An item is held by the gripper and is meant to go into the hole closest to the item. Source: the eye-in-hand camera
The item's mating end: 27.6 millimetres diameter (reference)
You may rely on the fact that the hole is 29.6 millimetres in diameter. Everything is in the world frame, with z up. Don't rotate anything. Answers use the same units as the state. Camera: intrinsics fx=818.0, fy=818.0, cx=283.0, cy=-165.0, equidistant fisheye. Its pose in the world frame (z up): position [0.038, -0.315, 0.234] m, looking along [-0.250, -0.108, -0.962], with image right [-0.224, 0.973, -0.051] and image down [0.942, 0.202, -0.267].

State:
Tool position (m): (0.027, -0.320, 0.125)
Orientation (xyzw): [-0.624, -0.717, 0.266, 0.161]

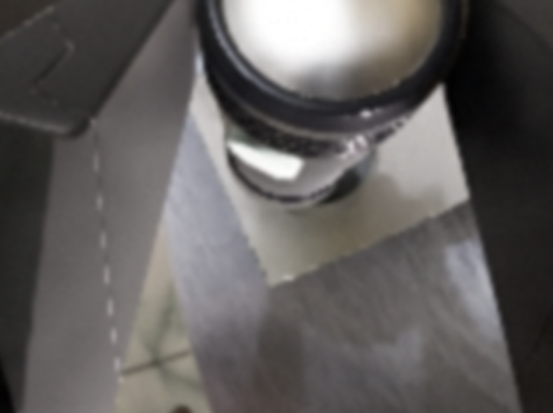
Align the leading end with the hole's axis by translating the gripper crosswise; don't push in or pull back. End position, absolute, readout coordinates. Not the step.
(0.028, -0.313, 0.125)
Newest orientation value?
[-0.624, -0.717, 0.266, 0.161]
